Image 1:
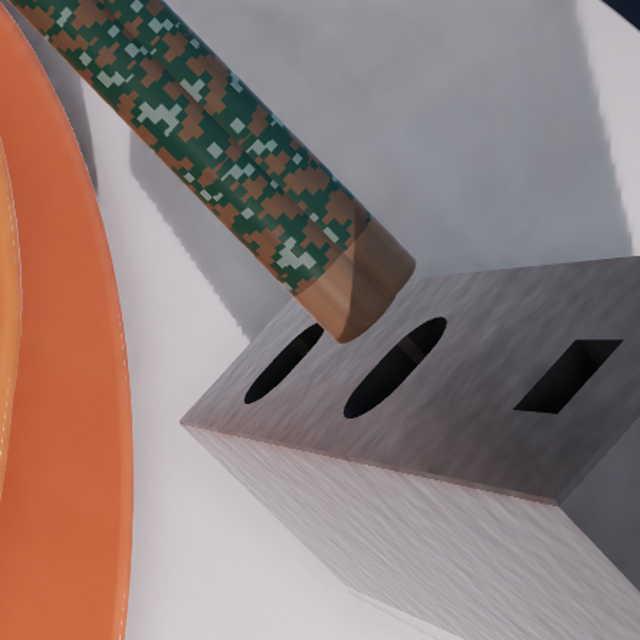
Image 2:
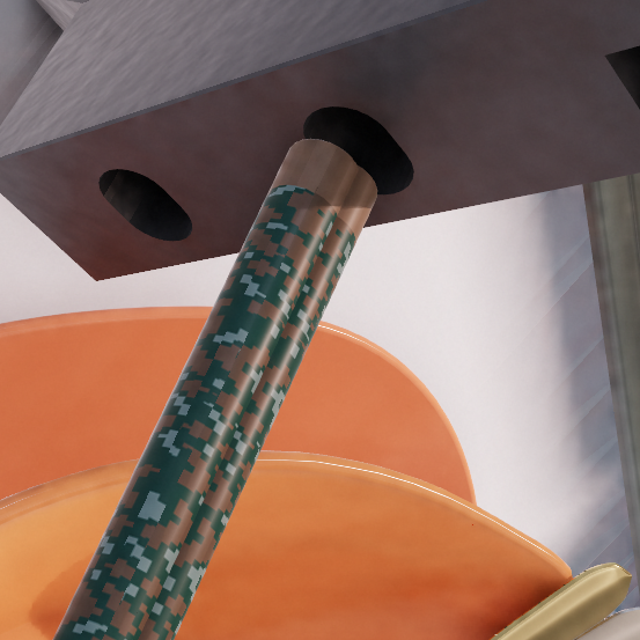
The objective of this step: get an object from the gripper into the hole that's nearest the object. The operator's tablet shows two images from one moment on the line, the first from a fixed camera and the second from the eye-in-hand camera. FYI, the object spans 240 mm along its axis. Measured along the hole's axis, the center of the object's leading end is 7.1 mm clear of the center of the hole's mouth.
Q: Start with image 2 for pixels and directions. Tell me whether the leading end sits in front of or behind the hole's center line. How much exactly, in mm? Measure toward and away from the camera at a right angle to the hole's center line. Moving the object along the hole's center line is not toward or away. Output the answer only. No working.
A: In front, 3.6 mm
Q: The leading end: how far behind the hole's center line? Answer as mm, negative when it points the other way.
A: -3.6
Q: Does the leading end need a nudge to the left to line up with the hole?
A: No
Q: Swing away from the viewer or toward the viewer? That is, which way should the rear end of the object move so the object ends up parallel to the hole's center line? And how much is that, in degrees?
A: Toward, 0.7 degrees
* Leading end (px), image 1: [380, 304]
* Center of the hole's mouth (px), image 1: [394, 367]
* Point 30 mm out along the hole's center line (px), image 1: [222, 188]
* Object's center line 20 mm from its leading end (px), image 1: [263, 184]
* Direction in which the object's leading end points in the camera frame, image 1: [0.71, 0.66, 0.25]
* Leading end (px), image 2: [334, 170]
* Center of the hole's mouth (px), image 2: [358, 152]
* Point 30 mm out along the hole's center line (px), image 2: [275, 330]
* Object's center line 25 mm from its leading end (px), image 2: [261, 326]
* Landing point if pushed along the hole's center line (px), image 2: [353, 131]
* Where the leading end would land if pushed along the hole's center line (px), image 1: [419, 346]
